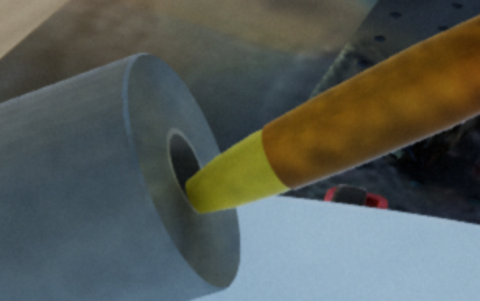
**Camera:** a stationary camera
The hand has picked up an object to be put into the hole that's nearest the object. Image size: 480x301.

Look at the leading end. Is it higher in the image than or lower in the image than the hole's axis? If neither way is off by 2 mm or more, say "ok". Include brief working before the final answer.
Leading end at [193, 198], hole at [188, 171]
Gap along the axis ≈ 1.4 mm
Pushed straight in, it lands at [184, 201]
Its miss has a component of 27.2 px down in the image
Scale that way ≈ 6.87 px/mm
Offset = 27.2 / 6.87 = 4.0 mm
So: lower
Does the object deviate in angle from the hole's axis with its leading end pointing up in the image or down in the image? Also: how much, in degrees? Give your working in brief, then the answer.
Leading end at [193, 198]
30 mm back along its center line: [374, 113]
If it were straight, that would be at [386, 133]
The difference has a component of 22.7 px up in the image
At about 7.27 px/mm, that's 22.7 / 7.27 = 3.1 mm
Its tail end leans asin(3.1 / 30) = 6° that way, so its leading end points down in the image
So: 6° down
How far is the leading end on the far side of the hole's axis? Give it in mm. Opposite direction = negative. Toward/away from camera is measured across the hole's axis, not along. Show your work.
Leading end at [193, 198], hole at [188, 171]
Gap along the axis ≈ 1.4 mm
Pushed straight in, it lands at [184, 201]
Its miss has a component of 13.6 px toward the camera
Scale that way ≈ 2.27 px/mm
Offset = 13.6 / 2.27 = 6.0 mm
So: -6.0
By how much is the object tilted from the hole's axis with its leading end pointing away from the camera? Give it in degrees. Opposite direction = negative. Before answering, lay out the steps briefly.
Leading end at [193, 198]
30 mm back along its center line: [374, 113]
If it were straight, that would be at [386, 133]
The difference has a component of 3.3 px toward the camera
At about 1.29 px/mm, that's 3.3 / 1.29 = 2.6 mm
Its tail end leans asin(2.6 / 30) = 5° that way, so its leading end points away from the camera
So: 5
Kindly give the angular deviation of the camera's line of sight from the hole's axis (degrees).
71
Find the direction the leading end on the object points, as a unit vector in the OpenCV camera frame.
[-0.88, 0.37, 0.30]
